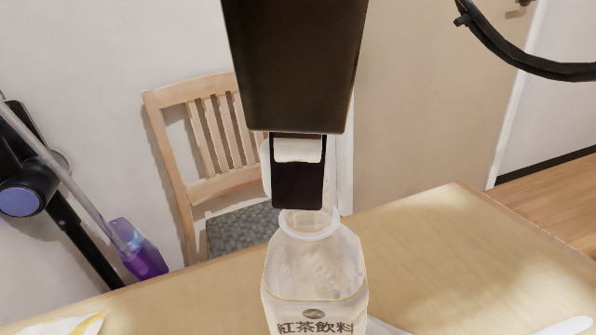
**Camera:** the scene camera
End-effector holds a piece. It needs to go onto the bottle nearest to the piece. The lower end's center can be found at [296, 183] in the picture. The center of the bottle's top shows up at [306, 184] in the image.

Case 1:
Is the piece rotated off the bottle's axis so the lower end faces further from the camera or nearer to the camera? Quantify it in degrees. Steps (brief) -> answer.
If it were straight, the piece would be seen about 57° from end-on
It's seen about 58° from end-on
Its upper end leans 58 - 57 = 1° further from the camera, so its lower end points nearer to the camera
So: Nearer, 1°
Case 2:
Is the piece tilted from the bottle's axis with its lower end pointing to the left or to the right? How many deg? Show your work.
Lower end at [296, 183]
10 mm back along its center line: [294, 165]
If it were straight, that would be at [294, 165]
The difference has a component of 0.3 px to the left
At about 2.14 px/mm, that's 0.3 / 2.14 = 0.1 mm
Its upper end leans asin(0.1 / 10) = 1° that way, so its lower end points to the right
So: Right, 1°
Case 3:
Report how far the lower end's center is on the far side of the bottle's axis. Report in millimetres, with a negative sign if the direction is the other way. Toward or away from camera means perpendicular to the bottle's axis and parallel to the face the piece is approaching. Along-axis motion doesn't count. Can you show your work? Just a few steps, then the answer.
Lower end at [296, 183], bottle at [306, 184]
Gap along the axis ≈ 2.2 mm
Pushed straight on, it lands at [296, 186]
Its miss has a component of 1.3 px nearer to the camera
Scale that way ≈ 1.14 px/mm
Offset = 1.3 / 1.14 = 1.1 mm
So: -1.1
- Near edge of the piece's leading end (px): [297, 202]
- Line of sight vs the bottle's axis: 56°
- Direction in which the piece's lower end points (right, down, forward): [0.10, 0.87, 0.49]
